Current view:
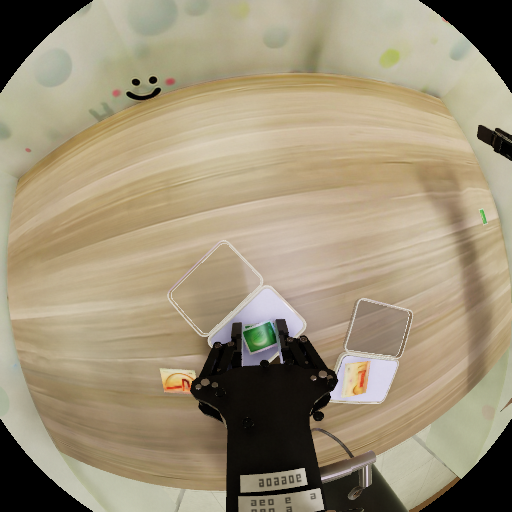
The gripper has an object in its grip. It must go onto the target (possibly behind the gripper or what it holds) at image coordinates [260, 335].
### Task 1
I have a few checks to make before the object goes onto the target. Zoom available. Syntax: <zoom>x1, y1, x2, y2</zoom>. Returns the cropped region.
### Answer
<zoom>200, 290, 300, 390</zoom>
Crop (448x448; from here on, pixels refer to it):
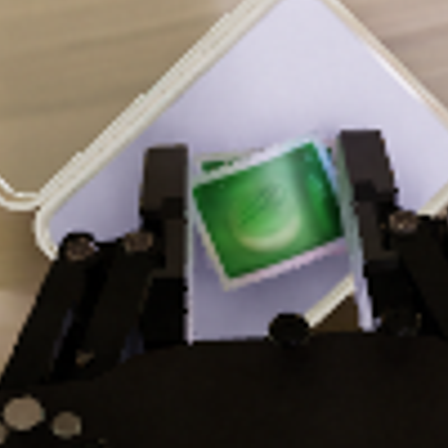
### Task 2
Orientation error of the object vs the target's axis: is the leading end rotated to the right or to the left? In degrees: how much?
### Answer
Unclear from this view: somewhere between 5 deg left and 25 deg right. A closer look or another angle would help.
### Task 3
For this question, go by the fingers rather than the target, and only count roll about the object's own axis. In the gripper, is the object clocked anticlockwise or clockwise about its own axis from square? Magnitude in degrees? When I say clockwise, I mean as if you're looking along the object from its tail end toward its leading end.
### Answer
Anticlockwise, 18 deg
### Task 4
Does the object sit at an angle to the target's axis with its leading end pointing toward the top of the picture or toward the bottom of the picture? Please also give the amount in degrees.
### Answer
Can't tell exactly from this view: probably between 22 deg up and 8 deg down. I'd look again from closer, or from another side.
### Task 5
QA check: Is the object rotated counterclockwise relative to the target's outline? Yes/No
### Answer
Yes
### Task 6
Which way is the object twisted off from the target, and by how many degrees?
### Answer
Counterclockwise, 15°
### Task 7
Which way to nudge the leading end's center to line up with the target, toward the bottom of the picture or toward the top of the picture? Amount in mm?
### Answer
Up, 0.2 mm
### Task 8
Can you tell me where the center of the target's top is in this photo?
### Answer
[272, 204]
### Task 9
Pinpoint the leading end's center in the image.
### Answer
[270, 210]
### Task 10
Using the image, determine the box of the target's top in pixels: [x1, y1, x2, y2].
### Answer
[191, 137, 351, 269]
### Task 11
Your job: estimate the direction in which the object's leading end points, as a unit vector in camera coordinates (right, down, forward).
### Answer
[-0.01, 0.16, 0.99]
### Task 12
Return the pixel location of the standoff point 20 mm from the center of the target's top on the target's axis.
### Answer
[274, 230]
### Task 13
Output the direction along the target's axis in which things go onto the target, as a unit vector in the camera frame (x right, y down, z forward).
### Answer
[0.00, 0.14, 0.99]
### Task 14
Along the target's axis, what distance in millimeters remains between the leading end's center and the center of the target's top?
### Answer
Can't tell exactly when looking along the axis: probably 0 to 12 mm. A look from the side would help.
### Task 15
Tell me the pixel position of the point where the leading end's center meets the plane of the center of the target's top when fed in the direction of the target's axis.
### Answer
[269, 205]
